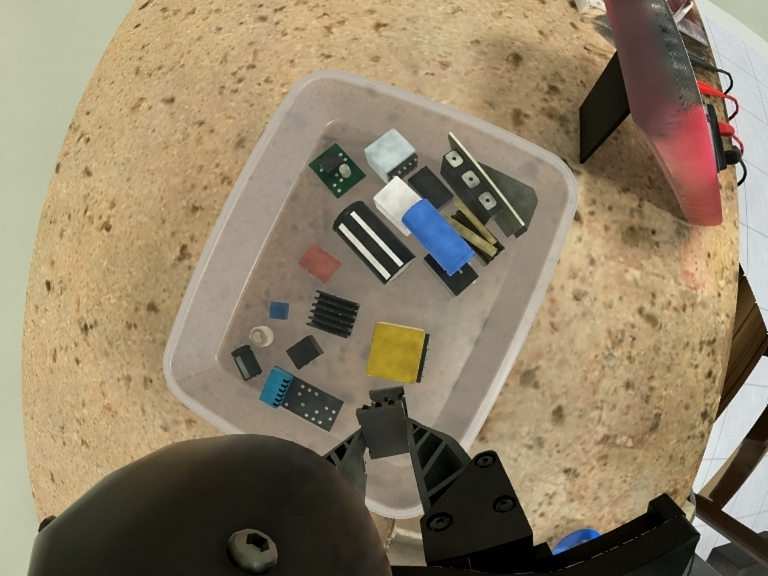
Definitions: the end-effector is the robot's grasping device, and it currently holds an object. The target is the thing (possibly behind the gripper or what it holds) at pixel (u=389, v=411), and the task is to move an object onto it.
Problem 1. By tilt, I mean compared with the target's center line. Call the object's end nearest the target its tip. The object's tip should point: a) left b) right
b
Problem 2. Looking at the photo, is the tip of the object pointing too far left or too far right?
It's pointing too far left.
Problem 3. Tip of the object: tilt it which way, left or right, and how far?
8° to the right
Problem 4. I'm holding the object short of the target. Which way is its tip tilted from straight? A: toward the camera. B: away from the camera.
A
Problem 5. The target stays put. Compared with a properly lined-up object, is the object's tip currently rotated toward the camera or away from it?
The tip is rotated 14° toward the camera.
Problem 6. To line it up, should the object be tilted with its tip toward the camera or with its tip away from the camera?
Tilt it 14° with its tip away from the camera.
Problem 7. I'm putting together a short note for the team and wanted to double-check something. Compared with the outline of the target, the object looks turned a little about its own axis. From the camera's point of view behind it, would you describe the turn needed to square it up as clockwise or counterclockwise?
Clockwise
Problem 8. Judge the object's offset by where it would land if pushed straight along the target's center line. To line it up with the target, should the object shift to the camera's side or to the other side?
the other side
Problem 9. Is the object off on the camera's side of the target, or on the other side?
the camera's side
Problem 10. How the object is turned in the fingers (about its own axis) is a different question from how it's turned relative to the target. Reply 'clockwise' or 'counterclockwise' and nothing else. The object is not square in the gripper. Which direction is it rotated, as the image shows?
clockwise
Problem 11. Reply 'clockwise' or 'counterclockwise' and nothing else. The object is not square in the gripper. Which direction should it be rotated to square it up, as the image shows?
counterclockwise
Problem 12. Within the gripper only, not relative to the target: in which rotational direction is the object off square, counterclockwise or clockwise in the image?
Clockwise
